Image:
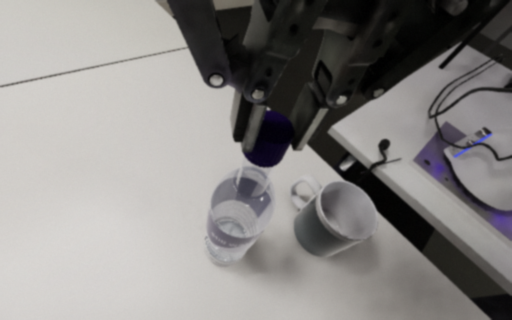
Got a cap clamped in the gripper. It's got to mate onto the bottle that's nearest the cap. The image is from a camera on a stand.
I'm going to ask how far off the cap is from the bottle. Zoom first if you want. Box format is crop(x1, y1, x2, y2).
crop(220, 100, 330, 210)
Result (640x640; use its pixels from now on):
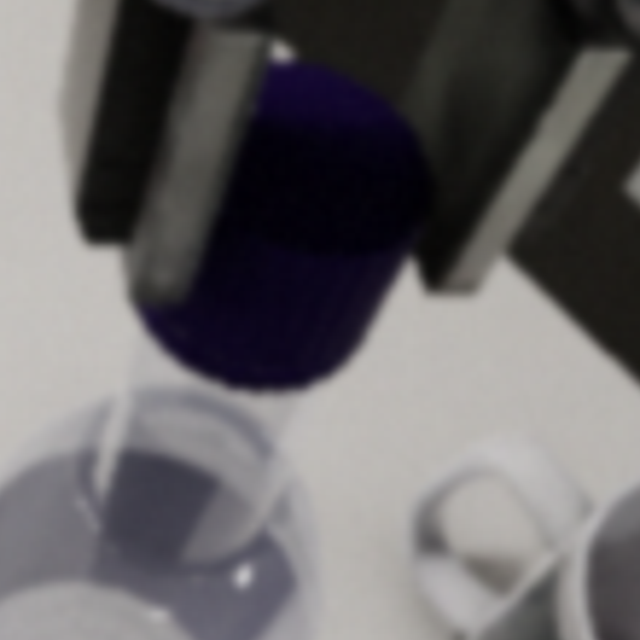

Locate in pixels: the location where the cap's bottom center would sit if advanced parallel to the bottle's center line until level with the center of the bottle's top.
(187, 439)

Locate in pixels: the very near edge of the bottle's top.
(147, 568)

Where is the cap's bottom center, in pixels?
(247, 294)

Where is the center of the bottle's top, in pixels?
(186, 474)

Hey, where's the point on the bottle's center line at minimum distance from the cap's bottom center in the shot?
(246, 332)

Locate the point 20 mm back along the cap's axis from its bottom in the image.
(293, 182)

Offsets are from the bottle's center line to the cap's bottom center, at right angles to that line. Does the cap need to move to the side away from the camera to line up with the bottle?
No

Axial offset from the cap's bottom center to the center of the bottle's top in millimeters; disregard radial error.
34.4 mm

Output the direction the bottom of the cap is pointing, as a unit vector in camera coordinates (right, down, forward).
[-0.23, 0.58, 0.79]

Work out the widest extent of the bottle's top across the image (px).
223 px

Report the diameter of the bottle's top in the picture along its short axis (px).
188 px
